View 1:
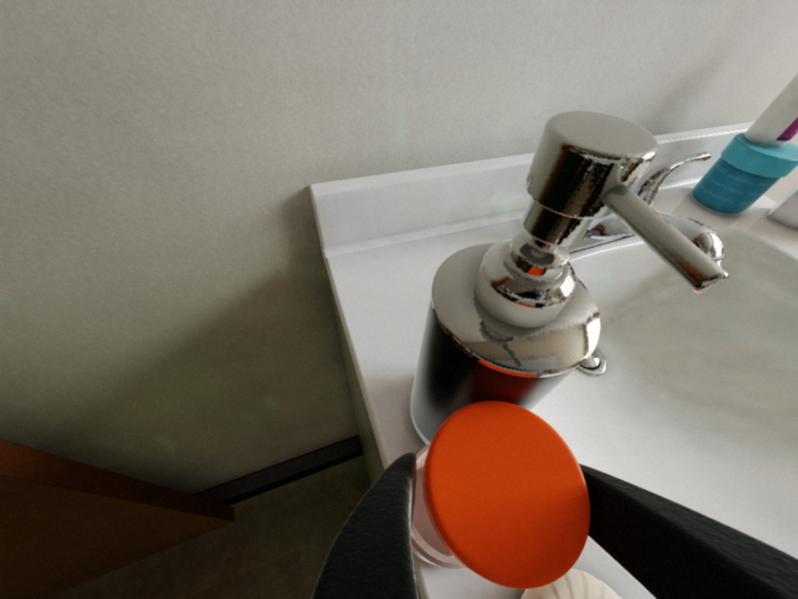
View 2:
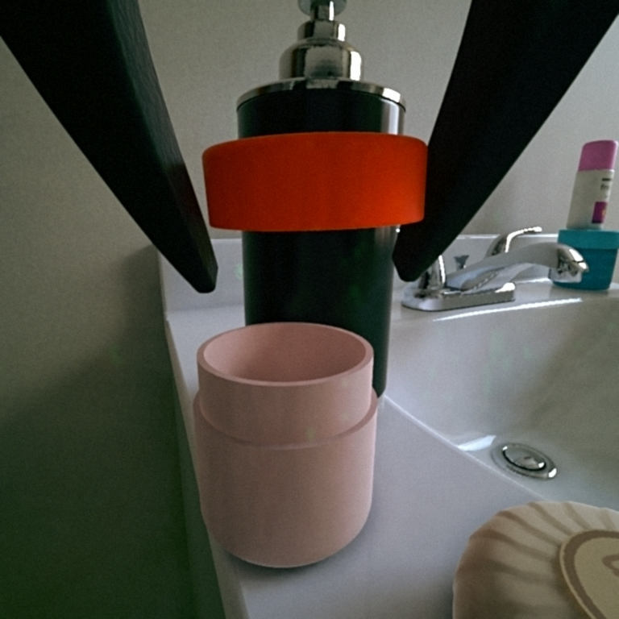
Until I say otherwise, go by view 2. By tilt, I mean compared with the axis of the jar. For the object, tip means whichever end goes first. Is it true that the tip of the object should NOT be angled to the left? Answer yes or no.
no
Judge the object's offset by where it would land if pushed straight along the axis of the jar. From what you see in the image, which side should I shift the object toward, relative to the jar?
The left
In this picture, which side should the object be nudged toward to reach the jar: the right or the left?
It should be nudged toward the left.
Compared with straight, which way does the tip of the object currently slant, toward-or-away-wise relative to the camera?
Away from the camera
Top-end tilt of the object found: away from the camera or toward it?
The top end is tilted 3° toward the camera.
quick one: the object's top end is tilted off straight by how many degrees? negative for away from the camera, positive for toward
+3°
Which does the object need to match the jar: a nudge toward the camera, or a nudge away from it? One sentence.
It needs a nudge away from the camera.
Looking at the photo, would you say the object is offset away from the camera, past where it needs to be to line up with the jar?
No
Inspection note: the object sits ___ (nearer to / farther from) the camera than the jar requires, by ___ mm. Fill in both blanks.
Nearer to, 0.7 mm
